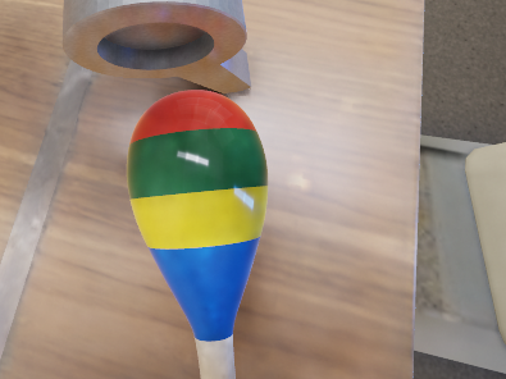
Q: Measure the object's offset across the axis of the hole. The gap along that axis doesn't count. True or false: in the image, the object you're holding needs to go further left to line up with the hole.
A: True
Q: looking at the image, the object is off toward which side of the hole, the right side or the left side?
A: the right side
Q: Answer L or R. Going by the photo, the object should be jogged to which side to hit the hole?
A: L
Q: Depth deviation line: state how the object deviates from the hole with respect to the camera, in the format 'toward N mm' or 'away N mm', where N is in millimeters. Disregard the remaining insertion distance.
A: away 4.1 mm
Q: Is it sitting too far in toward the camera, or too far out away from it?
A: Too far out away from it
